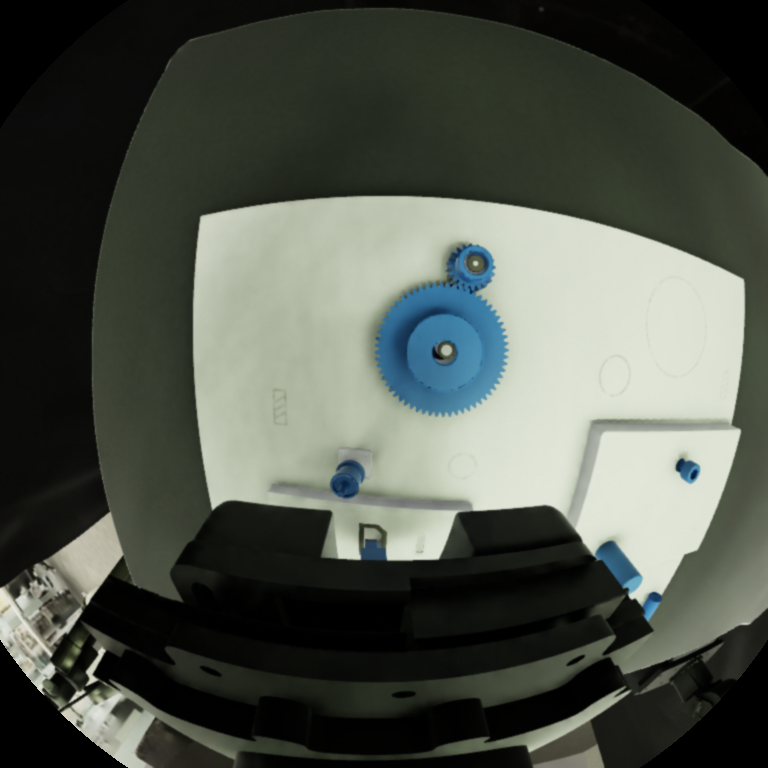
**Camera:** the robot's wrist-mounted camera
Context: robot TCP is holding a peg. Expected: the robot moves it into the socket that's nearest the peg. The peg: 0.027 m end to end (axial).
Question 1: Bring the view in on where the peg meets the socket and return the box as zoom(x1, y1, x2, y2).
zoom(320, 480, 420, 580)
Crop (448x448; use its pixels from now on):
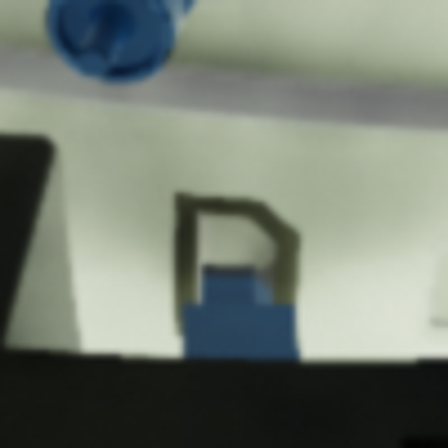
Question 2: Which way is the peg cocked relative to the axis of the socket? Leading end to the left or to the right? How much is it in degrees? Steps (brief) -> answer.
Leading end at (235, 319)
10 mm back along its center line: (236, 372)
If it were straight, that would be at (223, 373)
The difference has a component of 11.9 px to the right
At about 8.94 px/mm, that's 11.9 / 8.94 = 1.3 mm
Its rear end leans asin(1.3 / 10) = 7° that way, so its leading end points to the left
Final answer: 7° left
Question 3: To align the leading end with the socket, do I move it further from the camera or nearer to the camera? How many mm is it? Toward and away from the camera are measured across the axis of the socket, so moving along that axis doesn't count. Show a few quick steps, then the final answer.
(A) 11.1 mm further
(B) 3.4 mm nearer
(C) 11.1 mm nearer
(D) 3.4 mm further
Leading end at (235, 319), socket at (235, 273)
Gap along the axis ≈ 13.0 mm
Pushed straight in, it lands at (248, 255)
Its miss has a component of 20.2 px nearer to the camera
Scale that way ≈ 5.96 px/mm
Offset = 20.2 / 5.96 = 3.4 mm
Final answer: D
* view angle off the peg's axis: 39°
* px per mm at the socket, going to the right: 7.9
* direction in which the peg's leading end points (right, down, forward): [-0.04, -0.15, 0.99]
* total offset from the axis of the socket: 3.6 mm
